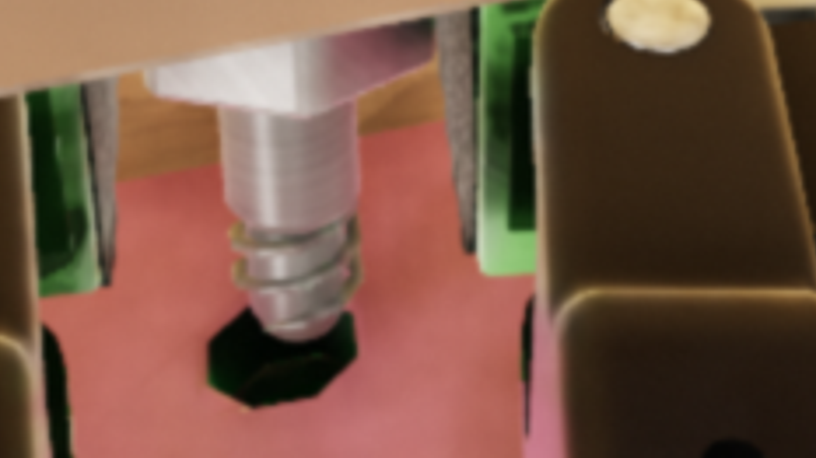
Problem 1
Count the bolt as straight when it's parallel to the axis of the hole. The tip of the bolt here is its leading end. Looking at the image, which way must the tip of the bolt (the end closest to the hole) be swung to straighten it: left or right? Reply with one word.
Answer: right
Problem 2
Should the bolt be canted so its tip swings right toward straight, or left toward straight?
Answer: Right
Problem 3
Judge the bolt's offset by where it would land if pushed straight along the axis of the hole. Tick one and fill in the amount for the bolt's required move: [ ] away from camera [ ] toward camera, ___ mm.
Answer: Away from camera, 0.7 mm
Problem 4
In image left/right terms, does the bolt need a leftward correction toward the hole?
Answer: Yes
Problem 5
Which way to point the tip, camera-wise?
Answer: Away from the camera.
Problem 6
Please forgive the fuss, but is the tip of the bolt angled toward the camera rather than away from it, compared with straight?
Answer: Yes
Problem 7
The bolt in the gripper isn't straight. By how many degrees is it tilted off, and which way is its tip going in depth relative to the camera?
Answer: 5.7°, tip toward the camera
